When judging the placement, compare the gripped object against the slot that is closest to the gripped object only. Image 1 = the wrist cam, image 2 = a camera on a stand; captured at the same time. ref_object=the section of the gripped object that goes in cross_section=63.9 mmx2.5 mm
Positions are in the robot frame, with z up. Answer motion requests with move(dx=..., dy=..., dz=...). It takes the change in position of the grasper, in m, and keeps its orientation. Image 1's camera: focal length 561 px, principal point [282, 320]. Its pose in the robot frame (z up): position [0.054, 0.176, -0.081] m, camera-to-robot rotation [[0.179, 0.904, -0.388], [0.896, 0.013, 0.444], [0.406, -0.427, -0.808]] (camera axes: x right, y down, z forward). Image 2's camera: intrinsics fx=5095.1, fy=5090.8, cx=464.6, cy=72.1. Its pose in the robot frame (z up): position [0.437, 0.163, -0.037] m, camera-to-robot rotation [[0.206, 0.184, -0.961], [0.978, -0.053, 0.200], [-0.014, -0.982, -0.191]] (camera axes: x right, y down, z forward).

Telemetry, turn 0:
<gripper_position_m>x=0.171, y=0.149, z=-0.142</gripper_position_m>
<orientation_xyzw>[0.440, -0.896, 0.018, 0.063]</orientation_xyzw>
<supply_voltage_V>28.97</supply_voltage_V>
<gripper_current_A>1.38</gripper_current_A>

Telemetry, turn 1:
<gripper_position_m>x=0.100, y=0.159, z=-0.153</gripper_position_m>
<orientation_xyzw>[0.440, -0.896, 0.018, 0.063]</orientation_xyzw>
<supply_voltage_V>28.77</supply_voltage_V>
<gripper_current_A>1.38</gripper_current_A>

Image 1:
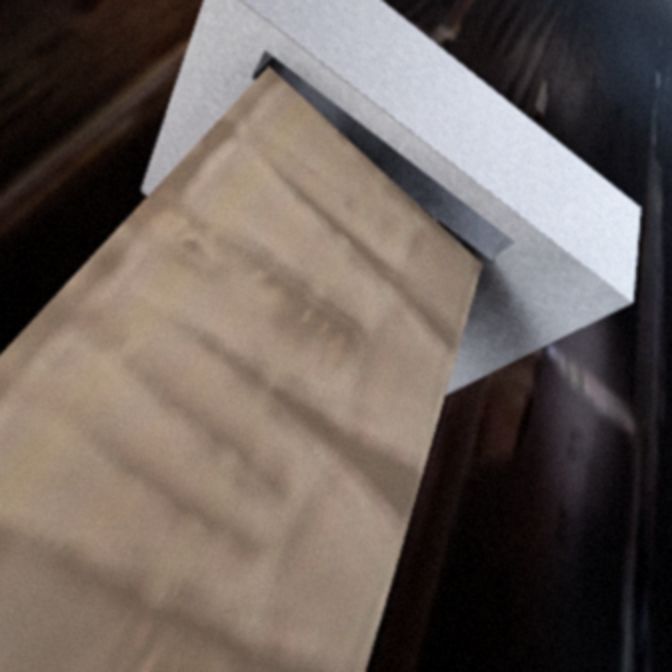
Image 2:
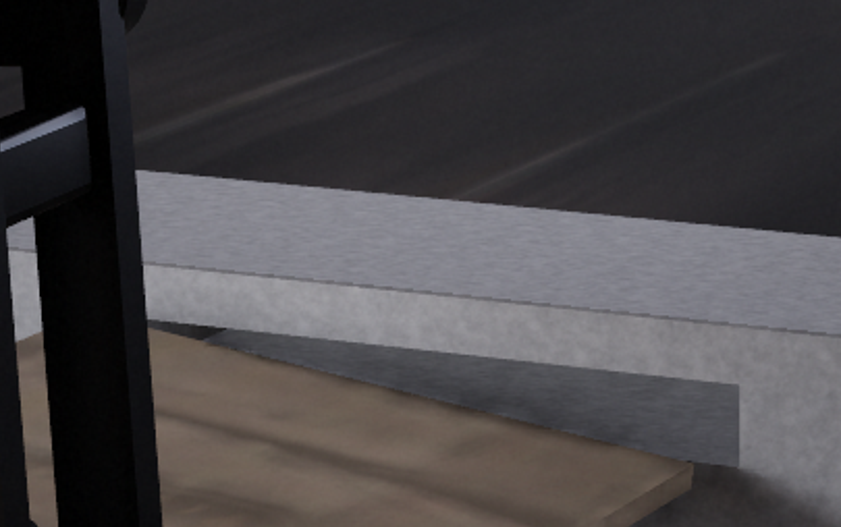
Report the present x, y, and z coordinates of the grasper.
x=0.100, y=0.159, z=-0.153
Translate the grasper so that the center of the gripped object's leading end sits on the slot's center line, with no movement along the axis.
move(dx=0.000, dy=0.000, dz=0.000)
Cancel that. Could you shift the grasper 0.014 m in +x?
move(dx=0.014, dy=0.000, dz=0.000)
